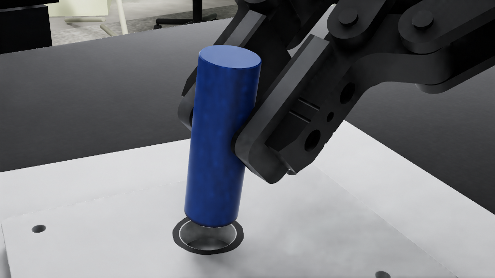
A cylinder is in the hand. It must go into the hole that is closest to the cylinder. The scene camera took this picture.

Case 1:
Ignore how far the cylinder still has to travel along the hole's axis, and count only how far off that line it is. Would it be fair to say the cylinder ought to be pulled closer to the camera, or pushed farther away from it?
pushed
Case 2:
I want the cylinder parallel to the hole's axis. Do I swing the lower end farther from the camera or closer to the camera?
Closer
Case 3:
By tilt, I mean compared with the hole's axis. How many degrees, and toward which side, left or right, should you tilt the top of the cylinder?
5 degrees, left
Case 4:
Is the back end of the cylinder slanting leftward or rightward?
It slants rightward.
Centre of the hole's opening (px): (207, 232)
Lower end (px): (211, 211)
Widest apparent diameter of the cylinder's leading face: 54 px
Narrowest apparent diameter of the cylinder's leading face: 33 px
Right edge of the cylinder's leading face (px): (238, 213)
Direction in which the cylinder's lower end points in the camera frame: [-0.13, 0.87, 0.48]
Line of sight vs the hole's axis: 55°
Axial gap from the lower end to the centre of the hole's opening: 8.5 mm
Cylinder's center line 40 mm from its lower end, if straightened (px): (212, 83)
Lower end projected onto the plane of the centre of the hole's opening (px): (210, 235)
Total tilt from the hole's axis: 7°
